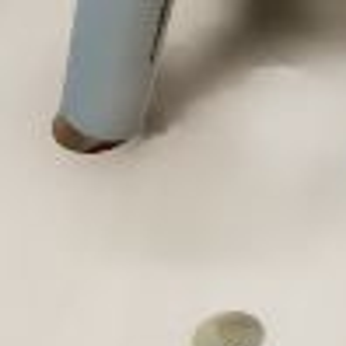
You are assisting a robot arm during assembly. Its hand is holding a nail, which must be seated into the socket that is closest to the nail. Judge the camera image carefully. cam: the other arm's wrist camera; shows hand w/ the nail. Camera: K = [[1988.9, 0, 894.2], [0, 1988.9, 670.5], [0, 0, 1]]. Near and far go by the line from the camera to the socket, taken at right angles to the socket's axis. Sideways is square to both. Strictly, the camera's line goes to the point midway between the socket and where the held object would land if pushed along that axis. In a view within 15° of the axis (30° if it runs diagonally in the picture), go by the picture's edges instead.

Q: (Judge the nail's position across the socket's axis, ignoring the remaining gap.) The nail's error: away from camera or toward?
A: Toward the camera.
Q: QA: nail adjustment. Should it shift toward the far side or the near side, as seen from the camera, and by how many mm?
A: Far side, 4.1 mm
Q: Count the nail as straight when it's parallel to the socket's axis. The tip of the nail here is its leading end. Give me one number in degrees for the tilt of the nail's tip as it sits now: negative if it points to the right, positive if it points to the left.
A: +26°
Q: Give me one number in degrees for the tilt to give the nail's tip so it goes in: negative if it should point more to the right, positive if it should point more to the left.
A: -26°
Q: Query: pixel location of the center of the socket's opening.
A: (96, 122)
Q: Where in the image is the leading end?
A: (101, 115)
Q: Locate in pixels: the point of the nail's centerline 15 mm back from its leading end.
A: (115, 49)
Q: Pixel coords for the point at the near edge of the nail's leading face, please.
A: (112, 142)
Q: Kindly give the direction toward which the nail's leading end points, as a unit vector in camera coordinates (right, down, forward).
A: [-0.43, 0.59, 0.68]
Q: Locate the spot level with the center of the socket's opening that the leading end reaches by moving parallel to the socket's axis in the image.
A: (109, 134)
